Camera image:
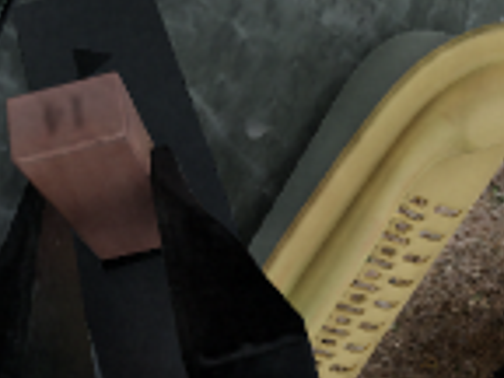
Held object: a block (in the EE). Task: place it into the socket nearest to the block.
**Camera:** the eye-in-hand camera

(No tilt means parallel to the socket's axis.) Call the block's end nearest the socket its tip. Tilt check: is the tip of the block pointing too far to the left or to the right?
right
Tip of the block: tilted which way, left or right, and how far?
8° to the right
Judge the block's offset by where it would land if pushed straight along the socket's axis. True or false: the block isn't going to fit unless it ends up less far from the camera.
False
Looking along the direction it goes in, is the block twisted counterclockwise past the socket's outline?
No.
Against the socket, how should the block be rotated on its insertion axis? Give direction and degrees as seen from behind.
Anticlockwise 6°
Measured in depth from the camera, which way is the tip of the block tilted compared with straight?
Away from the camera
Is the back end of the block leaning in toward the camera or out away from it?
toward
